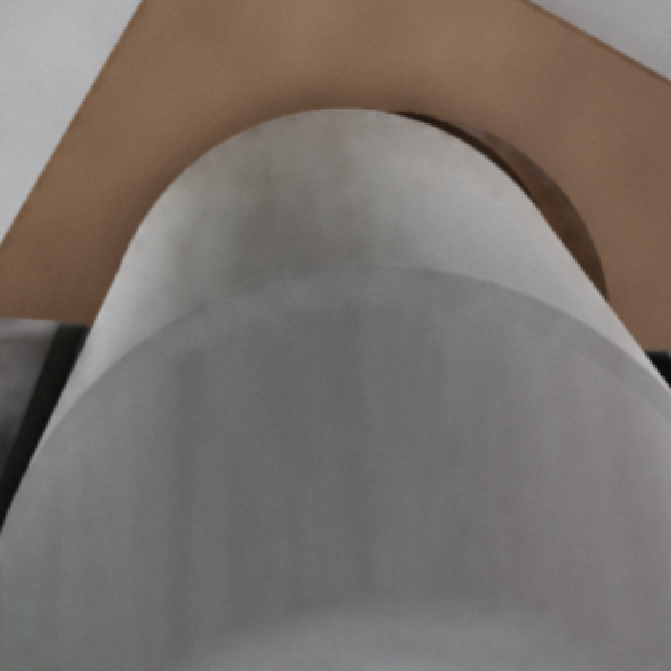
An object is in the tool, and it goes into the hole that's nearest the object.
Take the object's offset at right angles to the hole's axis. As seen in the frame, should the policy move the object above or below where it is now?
Below
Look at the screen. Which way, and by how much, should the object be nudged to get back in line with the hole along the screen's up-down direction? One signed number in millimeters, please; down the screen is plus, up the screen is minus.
+1.8 mm
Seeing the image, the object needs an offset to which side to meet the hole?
The right
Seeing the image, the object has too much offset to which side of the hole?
The left
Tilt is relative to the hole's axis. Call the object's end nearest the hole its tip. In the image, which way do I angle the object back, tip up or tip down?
Tip down
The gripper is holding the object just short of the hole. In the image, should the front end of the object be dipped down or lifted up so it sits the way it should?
down
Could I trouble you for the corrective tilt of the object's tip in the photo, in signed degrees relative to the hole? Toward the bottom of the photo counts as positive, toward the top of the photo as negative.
+5°
